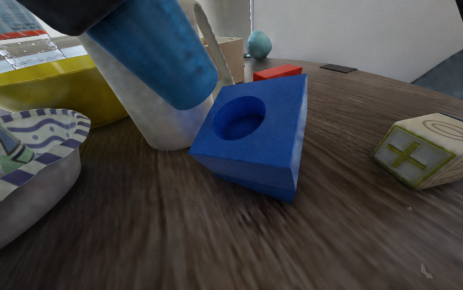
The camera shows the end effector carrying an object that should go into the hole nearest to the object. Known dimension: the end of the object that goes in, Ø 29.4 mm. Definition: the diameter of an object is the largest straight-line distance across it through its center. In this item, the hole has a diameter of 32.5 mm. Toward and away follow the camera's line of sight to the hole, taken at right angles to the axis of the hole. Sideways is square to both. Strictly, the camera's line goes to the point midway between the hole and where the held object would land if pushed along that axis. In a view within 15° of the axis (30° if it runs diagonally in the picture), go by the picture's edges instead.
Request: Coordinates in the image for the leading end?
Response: [193, 87]
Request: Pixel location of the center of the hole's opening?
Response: [237, 116]
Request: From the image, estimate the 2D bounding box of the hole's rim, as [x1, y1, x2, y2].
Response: [212, 96, 265, 140]
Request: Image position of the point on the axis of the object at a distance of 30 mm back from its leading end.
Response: [138, 21]
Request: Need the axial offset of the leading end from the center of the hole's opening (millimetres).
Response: 22.4 mm
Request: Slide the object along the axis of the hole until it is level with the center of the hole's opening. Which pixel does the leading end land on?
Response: [215, 116]
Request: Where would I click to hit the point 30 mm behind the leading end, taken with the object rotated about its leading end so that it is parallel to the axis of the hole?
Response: [142, 16]
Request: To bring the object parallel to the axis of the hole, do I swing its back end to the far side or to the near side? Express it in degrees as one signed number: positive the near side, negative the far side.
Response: -8
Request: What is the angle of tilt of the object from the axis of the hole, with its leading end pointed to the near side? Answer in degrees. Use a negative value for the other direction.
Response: -8
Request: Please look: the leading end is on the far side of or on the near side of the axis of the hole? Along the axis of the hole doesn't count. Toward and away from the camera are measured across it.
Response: Far side
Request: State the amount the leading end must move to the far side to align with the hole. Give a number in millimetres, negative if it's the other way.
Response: -11.4
